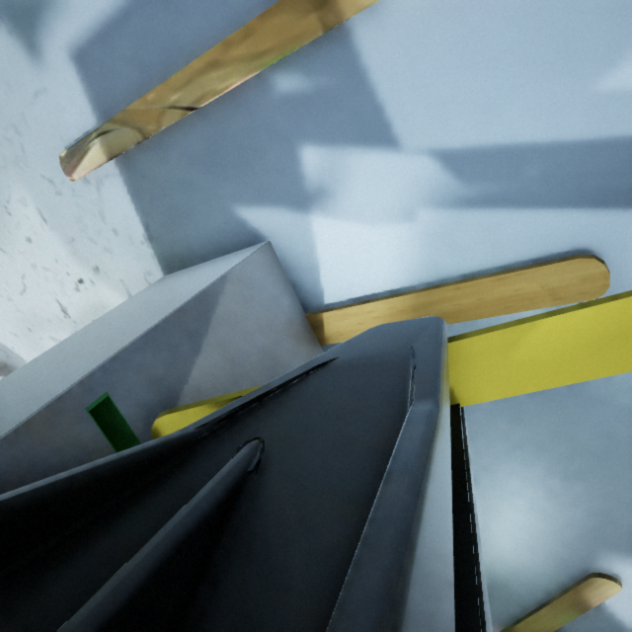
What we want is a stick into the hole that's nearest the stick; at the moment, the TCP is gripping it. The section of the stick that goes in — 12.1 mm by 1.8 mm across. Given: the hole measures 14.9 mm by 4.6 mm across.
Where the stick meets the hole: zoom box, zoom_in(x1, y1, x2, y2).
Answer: zoom_in(50, 350, 220, 520)
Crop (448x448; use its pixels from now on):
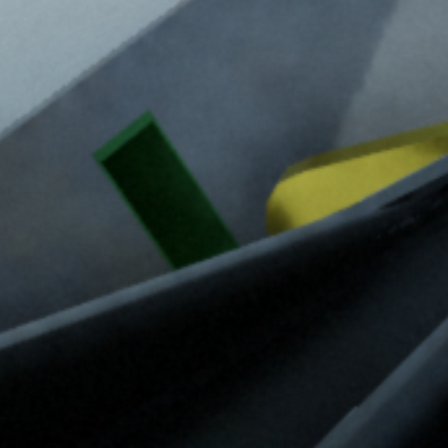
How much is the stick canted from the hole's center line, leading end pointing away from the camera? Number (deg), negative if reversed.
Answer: -21.5
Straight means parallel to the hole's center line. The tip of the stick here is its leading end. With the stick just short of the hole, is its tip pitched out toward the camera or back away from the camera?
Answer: Out toward the camera
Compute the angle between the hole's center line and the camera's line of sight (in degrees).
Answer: 32.7
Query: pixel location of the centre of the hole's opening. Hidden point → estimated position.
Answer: (185, 225)
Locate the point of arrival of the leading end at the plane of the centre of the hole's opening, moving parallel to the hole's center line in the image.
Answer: (248, 245)
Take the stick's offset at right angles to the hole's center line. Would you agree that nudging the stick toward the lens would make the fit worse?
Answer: No
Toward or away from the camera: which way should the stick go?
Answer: Toward the camera
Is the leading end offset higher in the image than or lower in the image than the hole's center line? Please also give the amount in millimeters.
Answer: 2 mm lower
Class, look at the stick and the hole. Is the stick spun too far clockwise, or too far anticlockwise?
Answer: anticlockwise
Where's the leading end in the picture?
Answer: (280, 244)
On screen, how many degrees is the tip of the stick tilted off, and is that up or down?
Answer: 9.5°, down
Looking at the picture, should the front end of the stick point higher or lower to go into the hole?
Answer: higher
